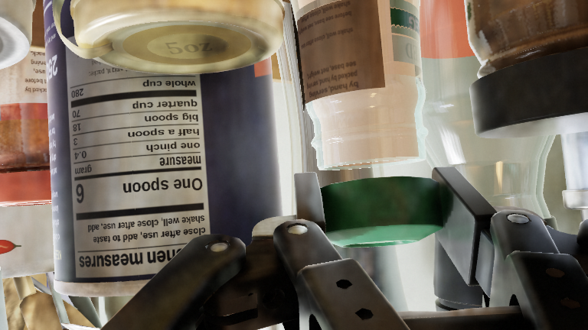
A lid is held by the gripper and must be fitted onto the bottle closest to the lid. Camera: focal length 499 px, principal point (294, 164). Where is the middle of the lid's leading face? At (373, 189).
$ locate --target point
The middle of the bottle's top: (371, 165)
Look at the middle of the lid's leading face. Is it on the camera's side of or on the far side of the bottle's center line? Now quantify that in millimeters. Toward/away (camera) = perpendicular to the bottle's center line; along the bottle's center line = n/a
Unclear from this view: somewhere between 19 mm to the camera's side and 6 mm to the far side. I'd look again from closer, or from another side.

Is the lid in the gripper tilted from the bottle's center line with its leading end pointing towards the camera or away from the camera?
away
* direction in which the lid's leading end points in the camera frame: [-0.06, -0.97, 0.23]
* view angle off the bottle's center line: 87°
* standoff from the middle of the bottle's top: 8 mm
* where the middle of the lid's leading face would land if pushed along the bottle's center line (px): (371, 165)
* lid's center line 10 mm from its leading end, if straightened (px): (376, 220)
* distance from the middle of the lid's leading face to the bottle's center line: 0 mm
